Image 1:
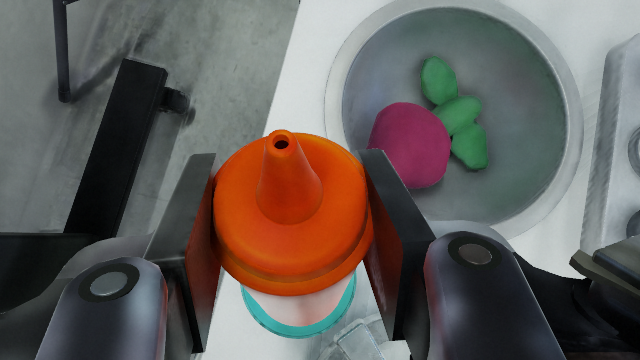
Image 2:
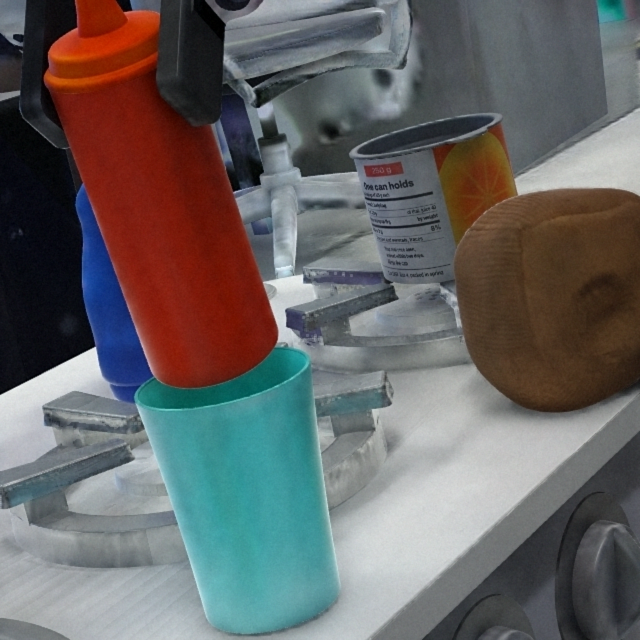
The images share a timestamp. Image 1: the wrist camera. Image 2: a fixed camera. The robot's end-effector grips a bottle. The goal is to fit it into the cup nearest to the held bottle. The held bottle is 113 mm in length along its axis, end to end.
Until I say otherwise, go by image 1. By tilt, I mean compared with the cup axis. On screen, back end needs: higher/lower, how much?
Lower, 15.2°
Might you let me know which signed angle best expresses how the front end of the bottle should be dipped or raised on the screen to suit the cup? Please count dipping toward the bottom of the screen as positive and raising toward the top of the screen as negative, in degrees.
-15.2°
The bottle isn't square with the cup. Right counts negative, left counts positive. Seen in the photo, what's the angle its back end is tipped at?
1.8°
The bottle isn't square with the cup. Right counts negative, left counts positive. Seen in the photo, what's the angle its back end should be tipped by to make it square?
-1.8°
